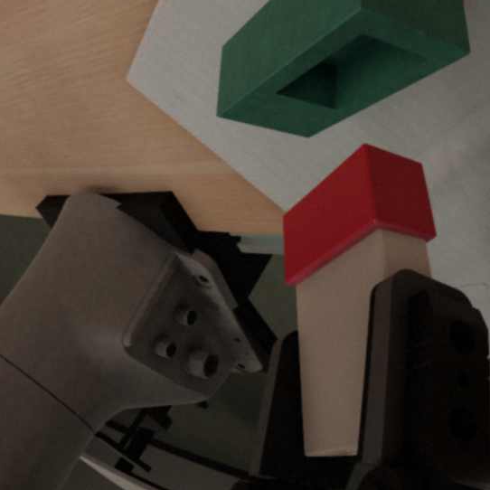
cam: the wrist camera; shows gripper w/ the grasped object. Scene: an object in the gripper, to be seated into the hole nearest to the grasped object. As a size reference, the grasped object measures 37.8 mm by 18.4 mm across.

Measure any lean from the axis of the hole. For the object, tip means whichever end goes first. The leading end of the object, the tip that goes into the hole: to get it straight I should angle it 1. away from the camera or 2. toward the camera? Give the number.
2
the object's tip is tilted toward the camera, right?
no
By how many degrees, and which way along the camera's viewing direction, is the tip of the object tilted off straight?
18° away from the camera
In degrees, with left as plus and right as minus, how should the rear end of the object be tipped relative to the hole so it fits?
+5°
